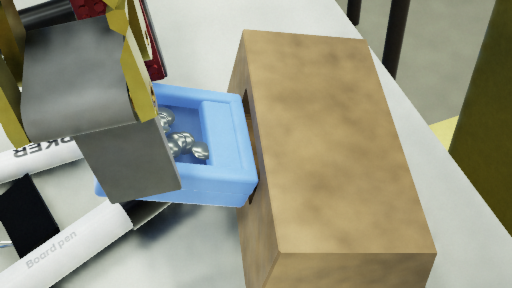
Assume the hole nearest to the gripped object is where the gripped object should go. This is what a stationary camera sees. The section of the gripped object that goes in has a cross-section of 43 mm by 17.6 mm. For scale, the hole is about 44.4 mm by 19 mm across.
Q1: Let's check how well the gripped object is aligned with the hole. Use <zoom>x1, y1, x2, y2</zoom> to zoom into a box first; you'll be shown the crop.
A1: <zoom>100, 0, 370, 270</zoom>
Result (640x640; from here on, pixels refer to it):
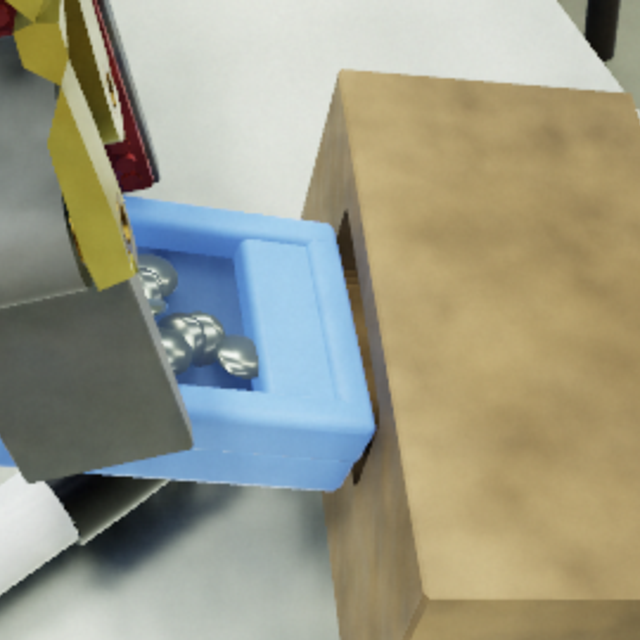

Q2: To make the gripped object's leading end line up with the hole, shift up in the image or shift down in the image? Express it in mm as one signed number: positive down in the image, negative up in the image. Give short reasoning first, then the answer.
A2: Leading end at [339, 355], hole at [350, 344]
Gap along the axis ≈ 2.7 mm
Pushed straight in, it lands at [355, 355]
Its miss has a component of 11.5 px down in the image
Scale that way ≈ 6.3 px/mm
Offset = 11.5 / 6.3 = 1.8 mm
=> -1.8

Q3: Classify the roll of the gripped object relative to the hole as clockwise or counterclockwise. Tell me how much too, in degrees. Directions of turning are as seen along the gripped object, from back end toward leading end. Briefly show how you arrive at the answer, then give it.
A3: Across its leading end, its midline runs from [319, 256] to [360, 465]
Matched to the hole, that would run from [320, 254] to [359, 467]
So it's rolled about 1° counterclockwise
=> Counterclockwise, 1°

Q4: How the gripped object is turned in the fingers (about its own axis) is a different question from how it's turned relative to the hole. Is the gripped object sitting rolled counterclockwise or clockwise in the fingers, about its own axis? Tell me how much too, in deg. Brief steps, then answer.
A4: Across its leading end, its midline runs from [319, 256] to [360, 465]
Square in the fingers, that would run from [318, 257] to [361, 463]
So it's rolled about 1° clockwise
=> Clockwise, 1°

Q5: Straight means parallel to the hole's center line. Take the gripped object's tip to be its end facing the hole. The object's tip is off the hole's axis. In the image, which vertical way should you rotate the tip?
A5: Up

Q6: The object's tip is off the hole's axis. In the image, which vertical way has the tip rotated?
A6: Down

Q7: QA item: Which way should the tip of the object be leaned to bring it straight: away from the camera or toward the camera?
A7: The tip should be leaned 7° toward the camera.

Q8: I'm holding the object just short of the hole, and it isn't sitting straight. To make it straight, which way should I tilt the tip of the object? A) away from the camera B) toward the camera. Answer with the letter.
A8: B

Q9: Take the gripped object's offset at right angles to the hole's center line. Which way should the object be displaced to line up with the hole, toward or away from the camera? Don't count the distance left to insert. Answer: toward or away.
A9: away

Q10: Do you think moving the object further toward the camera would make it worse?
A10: Yes

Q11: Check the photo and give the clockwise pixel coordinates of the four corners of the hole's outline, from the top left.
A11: [346, 203], [381, 420], [354, 492], [324, 279]

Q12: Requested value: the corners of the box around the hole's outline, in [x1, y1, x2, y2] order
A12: [324, 203, 381, 492]

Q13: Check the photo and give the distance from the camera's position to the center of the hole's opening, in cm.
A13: 25.6 cm

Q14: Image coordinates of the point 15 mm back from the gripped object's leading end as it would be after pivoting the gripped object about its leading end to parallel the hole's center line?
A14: [244, 351]
